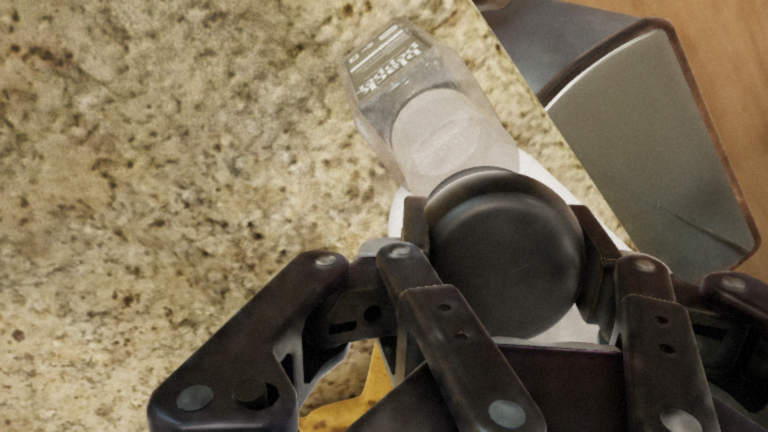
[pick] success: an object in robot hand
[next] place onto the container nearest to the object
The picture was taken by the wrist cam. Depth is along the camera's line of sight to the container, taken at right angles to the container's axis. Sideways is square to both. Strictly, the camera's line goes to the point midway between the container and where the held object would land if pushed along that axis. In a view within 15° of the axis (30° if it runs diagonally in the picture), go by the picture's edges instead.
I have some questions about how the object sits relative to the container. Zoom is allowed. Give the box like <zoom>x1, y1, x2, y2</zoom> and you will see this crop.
<zoom>340, 60, 660, 380</zoom>
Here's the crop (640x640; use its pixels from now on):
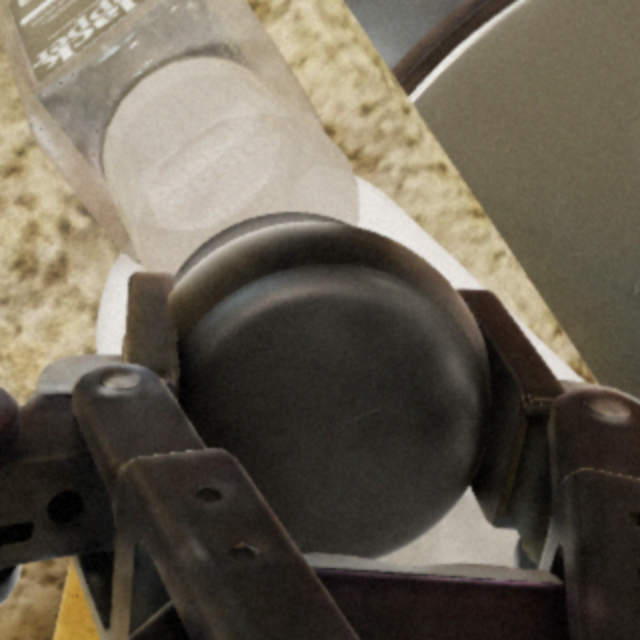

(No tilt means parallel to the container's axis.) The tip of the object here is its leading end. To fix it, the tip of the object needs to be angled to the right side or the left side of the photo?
It needs to be angled to the left side.

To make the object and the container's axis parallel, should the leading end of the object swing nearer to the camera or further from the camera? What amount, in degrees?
17° nearer

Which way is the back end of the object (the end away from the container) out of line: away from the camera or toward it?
Toward it

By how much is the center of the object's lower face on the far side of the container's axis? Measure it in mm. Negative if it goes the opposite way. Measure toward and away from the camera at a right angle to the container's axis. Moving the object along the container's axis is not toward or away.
+17

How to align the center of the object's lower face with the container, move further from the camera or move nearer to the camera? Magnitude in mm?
17 mm nearer
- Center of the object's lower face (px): [286, 341]
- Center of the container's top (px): [249, 225]
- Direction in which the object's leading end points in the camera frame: [0.06, -0.26, 0.96]
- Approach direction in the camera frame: [-0.14, -0.45, 0.88]
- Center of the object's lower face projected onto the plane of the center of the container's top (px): [266, 311]
